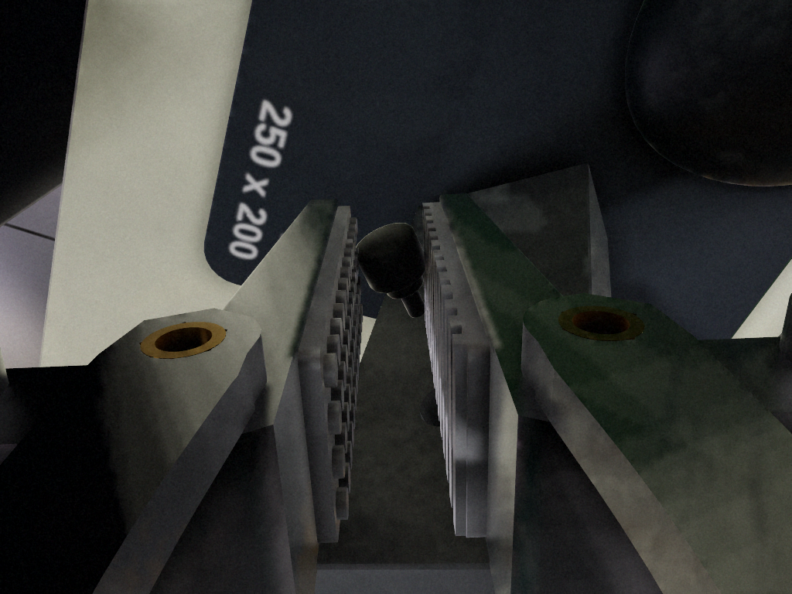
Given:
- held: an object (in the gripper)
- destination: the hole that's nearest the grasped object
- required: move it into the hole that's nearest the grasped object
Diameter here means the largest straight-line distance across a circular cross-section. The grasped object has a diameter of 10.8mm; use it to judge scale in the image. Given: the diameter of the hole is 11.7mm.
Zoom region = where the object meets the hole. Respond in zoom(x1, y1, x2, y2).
zoom(340, 170, 640, 470)
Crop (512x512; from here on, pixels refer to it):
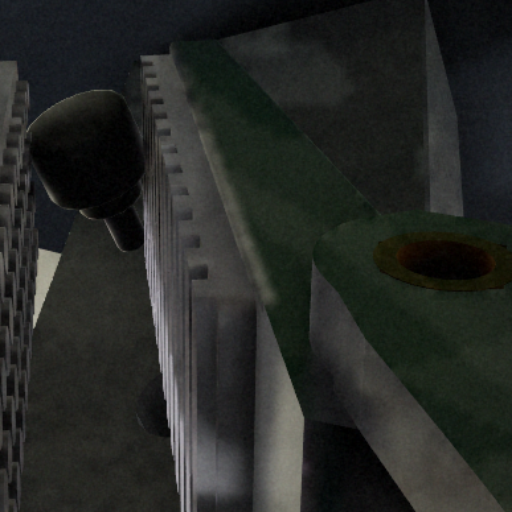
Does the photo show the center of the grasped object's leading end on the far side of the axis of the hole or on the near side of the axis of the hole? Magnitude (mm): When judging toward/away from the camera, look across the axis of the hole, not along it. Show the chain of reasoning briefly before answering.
Leading end at (133, 243), hole at (182, 398)
Gap along the axis ≈ 24.9 mm
Pushed straight in, it lands at (211, 403)
Its miss has a component of 17.1 px to the near side
Scale that way ≈ 5.81 px/mm
Offset = 17.1 / 5.81 = 2.9 mm
Final answer: 2.9 mm to the near side
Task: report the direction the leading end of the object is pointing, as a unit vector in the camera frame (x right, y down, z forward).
[0.39, 0.76, 0.53]
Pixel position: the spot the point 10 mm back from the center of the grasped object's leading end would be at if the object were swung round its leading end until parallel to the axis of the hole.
(97, 167)
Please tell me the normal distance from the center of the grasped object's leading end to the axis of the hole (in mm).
4.1
